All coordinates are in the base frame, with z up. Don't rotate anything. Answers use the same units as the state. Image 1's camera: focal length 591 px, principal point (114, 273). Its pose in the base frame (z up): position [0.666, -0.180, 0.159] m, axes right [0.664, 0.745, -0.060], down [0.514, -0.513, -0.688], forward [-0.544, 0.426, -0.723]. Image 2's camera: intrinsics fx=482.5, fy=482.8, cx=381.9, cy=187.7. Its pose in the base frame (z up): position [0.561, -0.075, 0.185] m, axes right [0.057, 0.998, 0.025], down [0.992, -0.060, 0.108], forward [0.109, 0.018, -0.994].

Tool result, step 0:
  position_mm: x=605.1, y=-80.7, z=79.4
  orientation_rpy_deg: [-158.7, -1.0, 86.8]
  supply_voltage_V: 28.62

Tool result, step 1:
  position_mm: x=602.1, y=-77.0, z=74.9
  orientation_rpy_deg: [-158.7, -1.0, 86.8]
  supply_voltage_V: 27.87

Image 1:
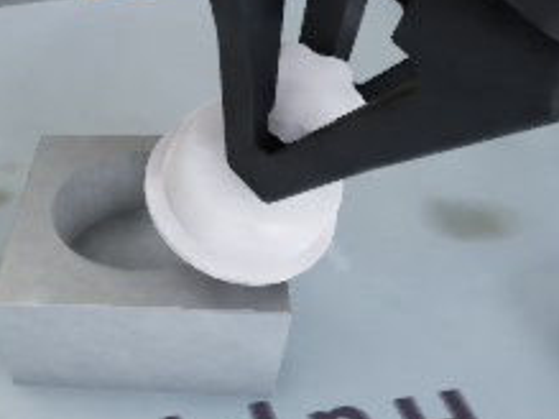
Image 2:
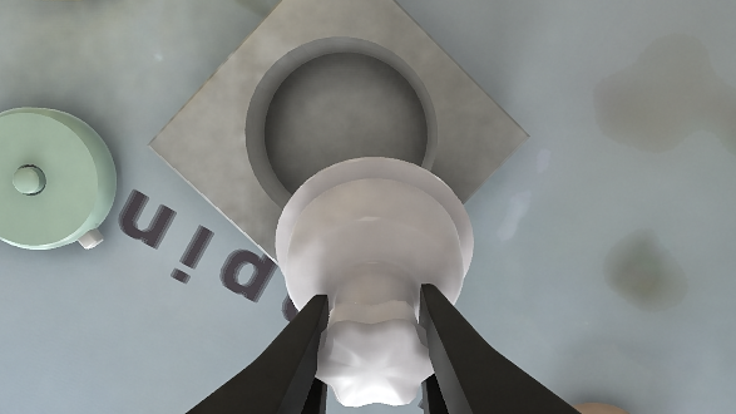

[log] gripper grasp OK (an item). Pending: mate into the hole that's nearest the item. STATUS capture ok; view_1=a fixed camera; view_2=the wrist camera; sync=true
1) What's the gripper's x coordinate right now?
602.1 mm

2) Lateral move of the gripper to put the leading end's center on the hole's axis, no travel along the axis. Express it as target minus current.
x=-30.0, y=-7.9, z=0.0

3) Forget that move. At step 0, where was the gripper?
x=605.1, y=-80.7, z=79.4
